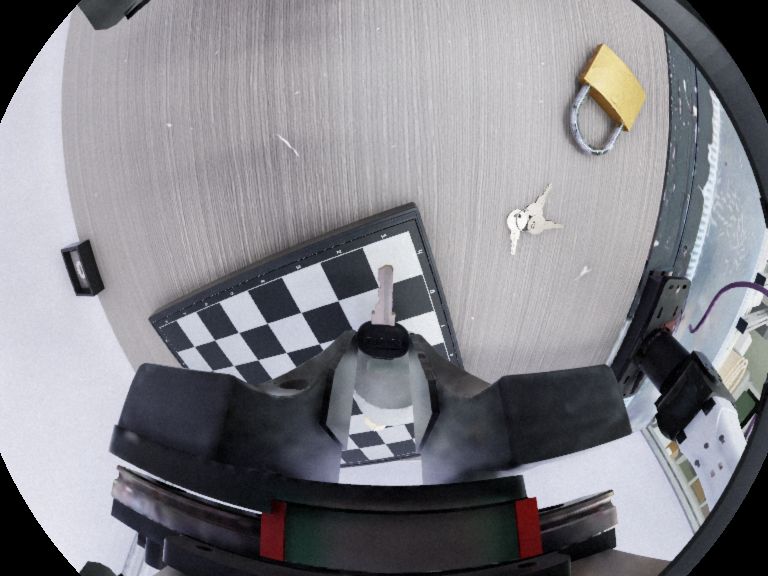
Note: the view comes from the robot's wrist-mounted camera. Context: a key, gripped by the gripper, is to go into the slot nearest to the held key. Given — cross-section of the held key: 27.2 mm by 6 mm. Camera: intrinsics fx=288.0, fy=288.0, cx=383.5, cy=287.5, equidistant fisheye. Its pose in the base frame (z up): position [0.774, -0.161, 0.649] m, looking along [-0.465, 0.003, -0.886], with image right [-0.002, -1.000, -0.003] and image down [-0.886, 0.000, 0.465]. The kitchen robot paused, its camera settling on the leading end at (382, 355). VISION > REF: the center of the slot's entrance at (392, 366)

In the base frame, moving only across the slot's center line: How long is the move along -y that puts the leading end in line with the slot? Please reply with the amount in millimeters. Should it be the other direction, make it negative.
5.7
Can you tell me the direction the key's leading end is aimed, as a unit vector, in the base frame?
[-0.96, 0.01, -0.29]
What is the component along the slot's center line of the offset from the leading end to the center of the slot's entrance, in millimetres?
14.4 mm
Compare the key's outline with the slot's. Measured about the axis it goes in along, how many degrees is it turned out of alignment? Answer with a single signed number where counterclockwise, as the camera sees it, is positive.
-4.7 degrees
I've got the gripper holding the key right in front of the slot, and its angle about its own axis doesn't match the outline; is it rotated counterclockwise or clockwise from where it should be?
It's rotated 4.7° clockwise from where it should be.
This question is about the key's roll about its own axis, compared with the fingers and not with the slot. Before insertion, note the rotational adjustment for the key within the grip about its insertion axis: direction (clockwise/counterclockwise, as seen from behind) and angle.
Counterclockwise, 5.1°
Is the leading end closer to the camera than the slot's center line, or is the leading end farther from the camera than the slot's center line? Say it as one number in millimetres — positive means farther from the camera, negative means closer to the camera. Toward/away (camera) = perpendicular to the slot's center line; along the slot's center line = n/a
0.2
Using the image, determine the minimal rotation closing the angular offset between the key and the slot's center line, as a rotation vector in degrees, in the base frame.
[0, -7, 1]
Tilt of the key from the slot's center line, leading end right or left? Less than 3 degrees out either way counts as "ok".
ok
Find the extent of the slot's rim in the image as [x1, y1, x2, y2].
[366, 358, 418, 373]
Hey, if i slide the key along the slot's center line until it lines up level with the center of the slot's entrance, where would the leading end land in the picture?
(383, 365)
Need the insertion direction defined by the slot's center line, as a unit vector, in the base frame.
[-0.91, 0.00, -0.41]
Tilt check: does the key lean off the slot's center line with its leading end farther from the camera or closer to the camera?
closer
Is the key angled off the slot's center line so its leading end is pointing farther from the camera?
no
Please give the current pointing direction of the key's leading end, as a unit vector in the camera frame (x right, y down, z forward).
[-0.01, 0.71, 0.70]
